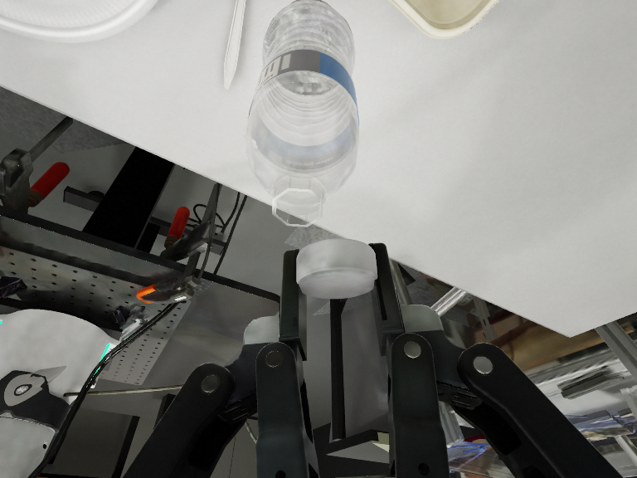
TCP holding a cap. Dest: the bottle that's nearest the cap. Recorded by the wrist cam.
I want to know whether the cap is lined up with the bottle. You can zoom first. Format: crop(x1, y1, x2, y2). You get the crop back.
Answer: crop(250, 120, 450, 320)
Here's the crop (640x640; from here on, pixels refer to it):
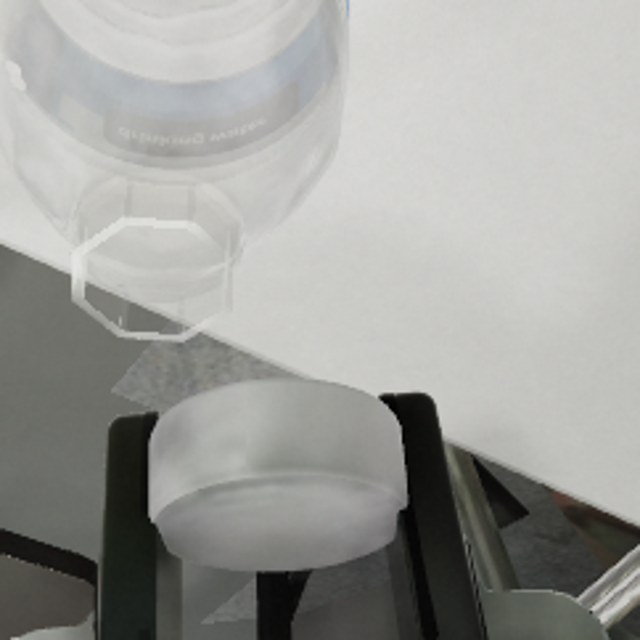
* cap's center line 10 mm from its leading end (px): [278, 514]
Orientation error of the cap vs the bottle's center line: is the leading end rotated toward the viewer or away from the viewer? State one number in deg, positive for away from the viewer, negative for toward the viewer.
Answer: -12
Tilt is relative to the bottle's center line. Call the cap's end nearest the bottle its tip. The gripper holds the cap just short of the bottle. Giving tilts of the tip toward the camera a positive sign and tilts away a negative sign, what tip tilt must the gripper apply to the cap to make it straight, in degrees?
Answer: -12°
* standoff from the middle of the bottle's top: 29.0 mm
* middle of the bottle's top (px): [156, 282]
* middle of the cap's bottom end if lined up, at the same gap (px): [144, 448]
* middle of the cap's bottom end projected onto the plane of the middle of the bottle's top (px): [269, 268]
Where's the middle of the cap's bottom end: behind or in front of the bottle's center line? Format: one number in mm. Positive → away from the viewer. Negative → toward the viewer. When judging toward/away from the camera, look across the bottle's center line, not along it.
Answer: -3.0
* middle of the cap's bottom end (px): [274, 435]
